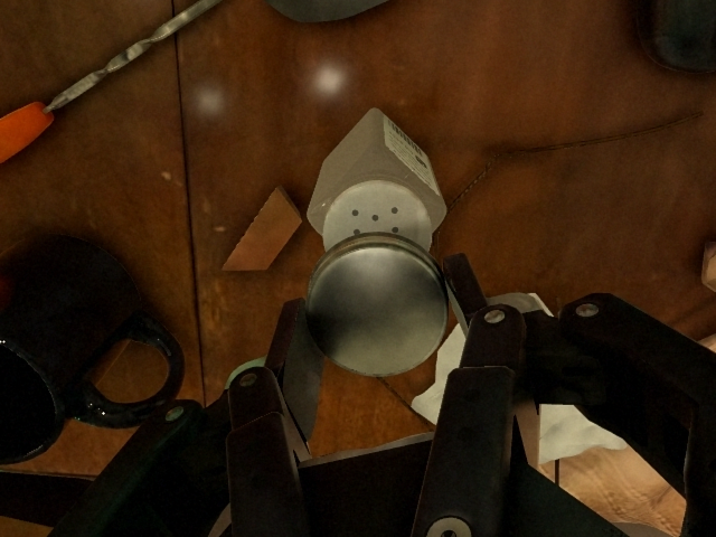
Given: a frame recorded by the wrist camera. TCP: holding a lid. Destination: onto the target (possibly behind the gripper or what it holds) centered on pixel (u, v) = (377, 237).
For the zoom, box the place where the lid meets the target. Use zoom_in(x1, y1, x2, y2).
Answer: zoom_in(230, 120, 530, 420)
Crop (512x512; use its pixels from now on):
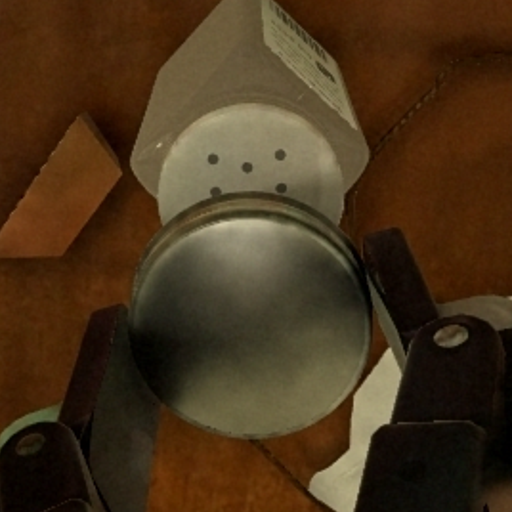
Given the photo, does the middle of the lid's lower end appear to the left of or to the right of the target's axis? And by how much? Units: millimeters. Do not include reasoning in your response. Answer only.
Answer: 1 mm left
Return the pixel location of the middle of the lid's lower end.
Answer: [250, 307]
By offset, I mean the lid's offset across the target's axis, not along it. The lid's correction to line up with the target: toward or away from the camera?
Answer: Toward
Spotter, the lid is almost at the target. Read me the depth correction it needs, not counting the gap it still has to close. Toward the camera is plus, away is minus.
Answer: +10 mm
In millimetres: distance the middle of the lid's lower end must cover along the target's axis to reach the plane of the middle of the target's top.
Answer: 27 mm
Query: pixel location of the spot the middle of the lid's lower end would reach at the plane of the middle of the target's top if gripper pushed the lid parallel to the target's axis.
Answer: [248, 244]
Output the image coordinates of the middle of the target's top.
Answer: [250, 201]
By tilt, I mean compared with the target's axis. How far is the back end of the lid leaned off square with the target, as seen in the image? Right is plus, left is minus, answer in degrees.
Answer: -3°
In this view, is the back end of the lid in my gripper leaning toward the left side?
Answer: Yes
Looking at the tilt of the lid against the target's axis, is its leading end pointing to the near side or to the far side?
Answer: Far side
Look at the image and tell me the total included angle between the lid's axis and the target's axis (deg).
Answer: 9
